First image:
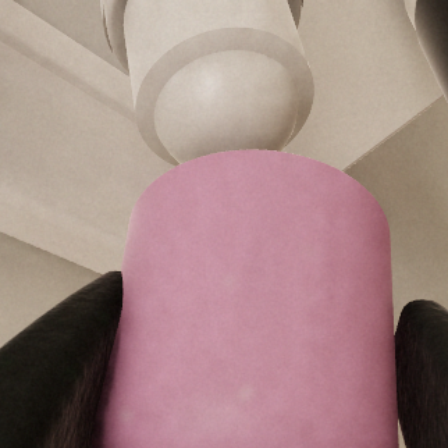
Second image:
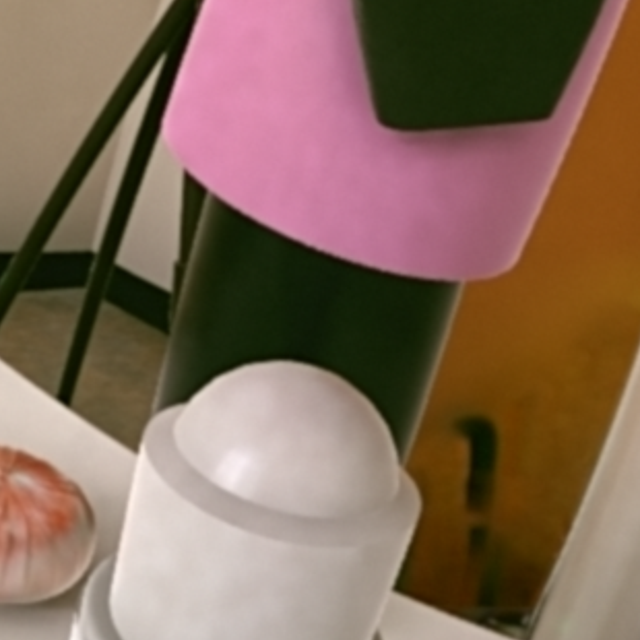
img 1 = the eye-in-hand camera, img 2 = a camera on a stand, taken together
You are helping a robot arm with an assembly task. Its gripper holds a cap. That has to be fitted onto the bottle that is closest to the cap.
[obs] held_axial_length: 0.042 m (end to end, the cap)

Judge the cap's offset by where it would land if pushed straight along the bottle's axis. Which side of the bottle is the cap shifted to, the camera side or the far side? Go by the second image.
The camera side, 1.4 mm.
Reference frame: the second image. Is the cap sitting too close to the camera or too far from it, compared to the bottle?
Too close
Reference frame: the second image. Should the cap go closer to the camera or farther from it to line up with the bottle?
Farther
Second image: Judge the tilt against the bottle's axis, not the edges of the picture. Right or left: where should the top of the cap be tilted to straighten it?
left
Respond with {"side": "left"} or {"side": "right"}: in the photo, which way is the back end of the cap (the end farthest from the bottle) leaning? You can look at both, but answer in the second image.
{"side": "right"}
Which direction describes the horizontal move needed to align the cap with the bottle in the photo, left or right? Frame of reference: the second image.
Right
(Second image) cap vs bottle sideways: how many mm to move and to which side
2.2 mm, right
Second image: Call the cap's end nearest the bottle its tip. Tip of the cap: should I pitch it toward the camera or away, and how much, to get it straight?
Toward, 12.4°
